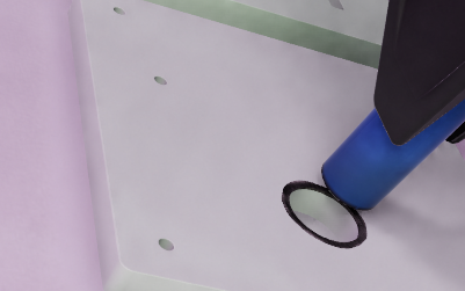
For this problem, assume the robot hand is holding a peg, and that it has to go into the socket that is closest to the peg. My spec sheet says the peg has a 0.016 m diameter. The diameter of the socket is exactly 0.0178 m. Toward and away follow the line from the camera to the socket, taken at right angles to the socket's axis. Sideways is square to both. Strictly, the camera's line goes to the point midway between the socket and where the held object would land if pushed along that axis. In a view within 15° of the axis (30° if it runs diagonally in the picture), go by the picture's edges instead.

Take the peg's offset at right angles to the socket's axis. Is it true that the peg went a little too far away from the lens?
Yes

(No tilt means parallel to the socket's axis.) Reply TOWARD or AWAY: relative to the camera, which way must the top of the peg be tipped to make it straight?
AWAY
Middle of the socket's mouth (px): (324, 213)
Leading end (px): (348, 185)
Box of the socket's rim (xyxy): [289, 187, 359, 242]
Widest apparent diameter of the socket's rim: 80 px
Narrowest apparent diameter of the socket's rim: 41 px
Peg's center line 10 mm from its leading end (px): (375, 158)
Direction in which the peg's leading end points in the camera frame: [-0.35, 0.54, 0.76]
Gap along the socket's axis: 2.4 mm
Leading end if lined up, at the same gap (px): (330, 206)
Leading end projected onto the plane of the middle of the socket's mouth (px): (343, 192)
